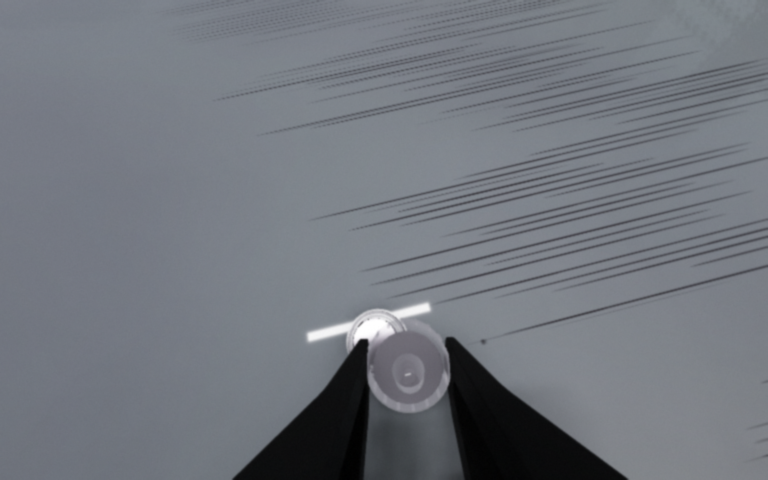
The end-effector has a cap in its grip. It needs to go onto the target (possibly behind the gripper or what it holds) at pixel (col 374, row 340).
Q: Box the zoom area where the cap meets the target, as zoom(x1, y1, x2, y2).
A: zoom(320, 270, 510, 460)
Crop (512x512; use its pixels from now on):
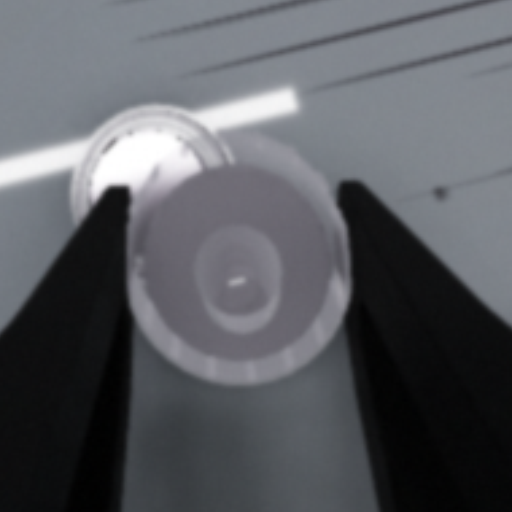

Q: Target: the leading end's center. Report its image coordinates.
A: (233, 236)

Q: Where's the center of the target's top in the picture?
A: (147, 189)

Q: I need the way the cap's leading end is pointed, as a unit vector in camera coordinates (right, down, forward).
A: [0.04, 0.10, 0.99]

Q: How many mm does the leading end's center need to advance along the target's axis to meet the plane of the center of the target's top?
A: Unclear from nearly end-on: probably 2 to 16 mm. A look from the side would help.

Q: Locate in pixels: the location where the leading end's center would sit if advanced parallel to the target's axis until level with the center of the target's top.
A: (232, 238)

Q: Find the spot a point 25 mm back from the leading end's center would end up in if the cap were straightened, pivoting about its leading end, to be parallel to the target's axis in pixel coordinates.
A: (237, 233)

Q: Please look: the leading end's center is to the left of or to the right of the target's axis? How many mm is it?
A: right, 13.8 mm

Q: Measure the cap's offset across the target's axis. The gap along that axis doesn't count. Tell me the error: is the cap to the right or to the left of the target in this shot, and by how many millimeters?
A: To the right, 13.8 millimeters

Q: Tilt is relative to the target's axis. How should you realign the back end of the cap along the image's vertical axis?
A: Tilt it up

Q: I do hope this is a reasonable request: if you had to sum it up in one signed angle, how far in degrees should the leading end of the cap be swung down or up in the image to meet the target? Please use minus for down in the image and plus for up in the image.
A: -18.3°

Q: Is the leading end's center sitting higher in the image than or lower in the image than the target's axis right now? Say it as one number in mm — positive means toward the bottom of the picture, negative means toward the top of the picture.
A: 7.4

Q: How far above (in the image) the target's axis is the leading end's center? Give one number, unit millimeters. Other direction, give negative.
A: -7.4

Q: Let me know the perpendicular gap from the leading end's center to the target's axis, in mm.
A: 15.6 mm
